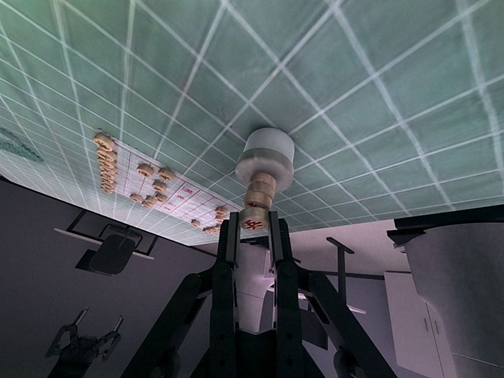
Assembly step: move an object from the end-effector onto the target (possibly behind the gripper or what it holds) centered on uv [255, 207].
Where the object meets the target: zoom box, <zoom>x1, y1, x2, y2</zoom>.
<zoom>210, 160, 310, 260</zoom>
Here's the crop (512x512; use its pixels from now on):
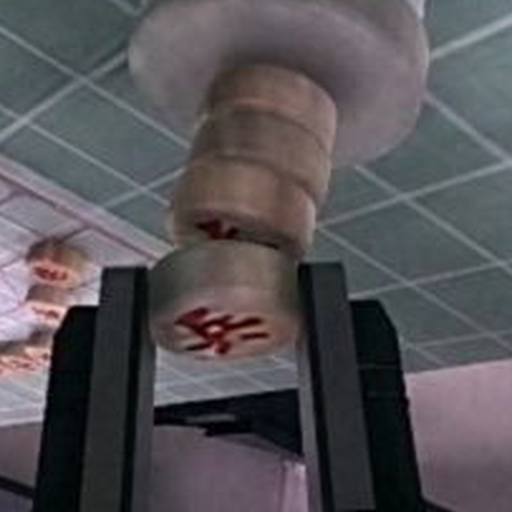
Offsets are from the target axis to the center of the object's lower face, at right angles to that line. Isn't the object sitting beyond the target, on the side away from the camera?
No
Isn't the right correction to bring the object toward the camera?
No
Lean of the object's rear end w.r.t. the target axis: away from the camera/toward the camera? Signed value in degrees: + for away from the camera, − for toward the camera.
-7.1
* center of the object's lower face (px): [223, 276]
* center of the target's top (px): [233, 246]
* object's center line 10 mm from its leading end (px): [224, 332]
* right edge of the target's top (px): [305, 264]
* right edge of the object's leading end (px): [298, 279]
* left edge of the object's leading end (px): [146, 272]
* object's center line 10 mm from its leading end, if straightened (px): [208, 333]
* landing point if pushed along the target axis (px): [232, 239]
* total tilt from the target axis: 15.3°
